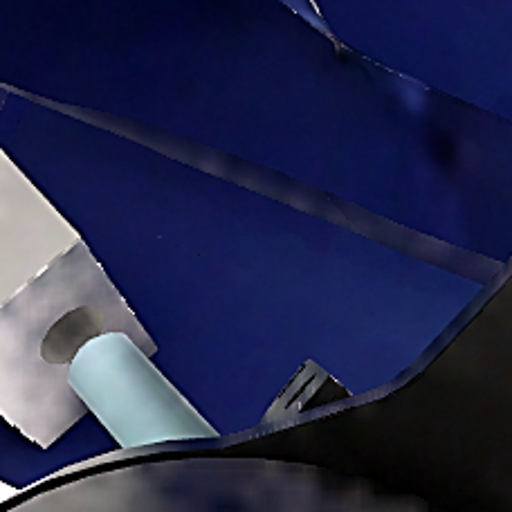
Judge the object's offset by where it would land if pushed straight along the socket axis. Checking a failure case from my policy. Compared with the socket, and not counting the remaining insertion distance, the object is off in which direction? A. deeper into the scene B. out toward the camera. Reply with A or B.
B
